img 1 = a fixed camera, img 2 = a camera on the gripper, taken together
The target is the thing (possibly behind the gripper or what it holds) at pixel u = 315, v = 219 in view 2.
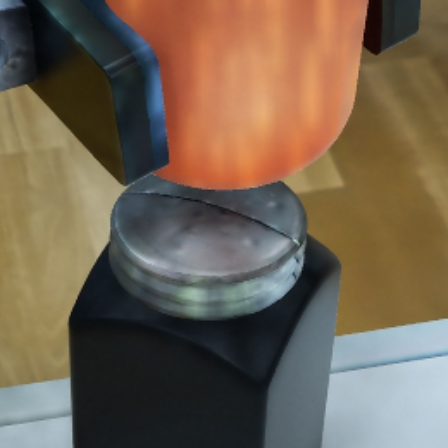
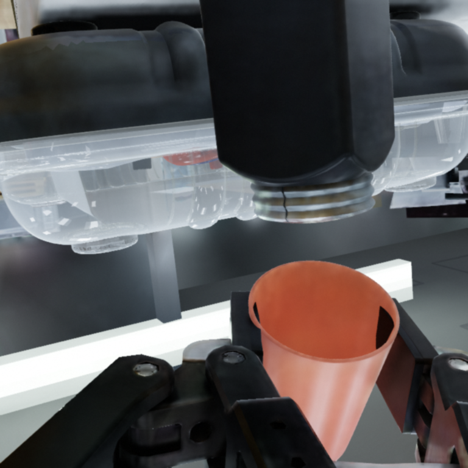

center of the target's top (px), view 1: [204, 198]
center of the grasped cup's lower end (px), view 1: [215, 73]
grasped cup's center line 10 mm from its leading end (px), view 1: [222, 32]
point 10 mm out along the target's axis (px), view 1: [204, 145]
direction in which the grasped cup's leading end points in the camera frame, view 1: [-0.01, 0.45, 0.89]
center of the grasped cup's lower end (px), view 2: [323, 304]
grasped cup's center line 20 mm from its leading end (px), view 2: [314, 357]
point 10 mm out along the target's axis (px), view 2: [318, 257]
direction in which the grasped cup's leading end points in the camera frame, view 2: [0.05, -0.83, -0.55]
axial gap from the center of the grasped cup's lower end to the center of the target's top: 0.0234 m
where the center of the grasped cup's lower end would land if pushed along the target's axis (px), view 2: [317, 218]
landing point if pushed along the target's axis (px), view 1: [214, 202]
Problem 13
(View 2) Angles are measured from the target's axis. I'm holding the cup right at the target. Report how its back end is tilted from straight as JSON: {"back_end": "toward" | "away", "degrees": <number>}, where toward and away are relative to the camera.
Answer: {"back_end": "away", "degrees": 22}
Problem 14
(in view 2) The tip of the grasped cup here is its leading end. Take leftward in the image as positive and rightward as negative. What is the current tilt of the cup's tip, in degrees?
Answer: -11°
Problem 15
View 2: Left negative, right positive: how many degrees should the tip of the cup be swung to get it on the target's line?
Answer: -11°
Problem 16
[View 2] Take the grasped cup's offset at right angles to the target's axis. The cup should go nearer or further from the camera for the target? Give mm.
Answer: Nearer, 1.8 mm.
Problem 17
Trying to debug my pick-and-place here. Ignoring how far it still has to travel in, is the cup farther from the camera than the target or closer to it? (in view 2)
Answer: Farther
